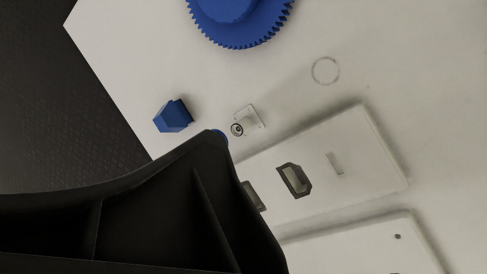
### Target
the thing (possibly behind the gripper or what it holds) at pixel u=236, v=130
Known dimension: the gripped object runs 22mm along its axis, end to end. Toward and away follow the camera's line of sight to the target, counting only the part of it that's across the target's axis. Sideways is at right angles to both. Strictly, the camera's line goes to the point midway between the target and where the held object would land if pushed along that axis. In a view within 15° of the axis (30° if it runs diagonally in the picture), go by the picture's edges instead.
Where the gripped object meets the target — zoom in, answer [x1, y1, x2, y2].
[180, 70, 280, 170]
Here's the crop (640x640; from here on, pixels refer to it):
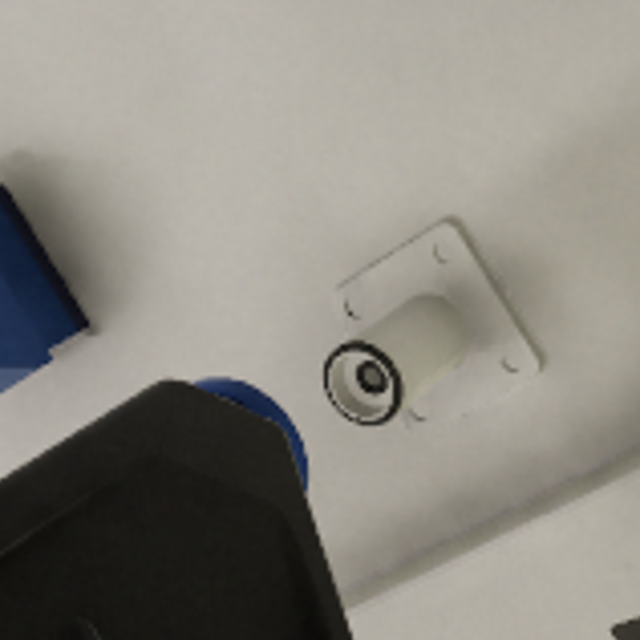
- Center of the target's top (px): [360, 386]
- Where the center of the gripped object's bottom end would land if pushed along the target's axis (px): [351, 372]
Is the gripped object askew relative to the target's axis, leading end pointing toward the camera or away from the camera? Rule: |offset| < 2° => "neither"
Away
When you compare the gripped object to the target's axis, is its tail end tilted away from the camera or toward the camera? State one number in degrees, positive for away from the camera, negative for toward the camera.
-5
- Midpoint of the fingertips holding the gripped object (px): [151, 461]
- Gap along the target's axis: 20.8 mm
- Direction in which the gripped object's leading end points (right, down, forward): [0.40, -0.31, 0.86]
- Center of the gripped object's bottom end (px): [233, 458]
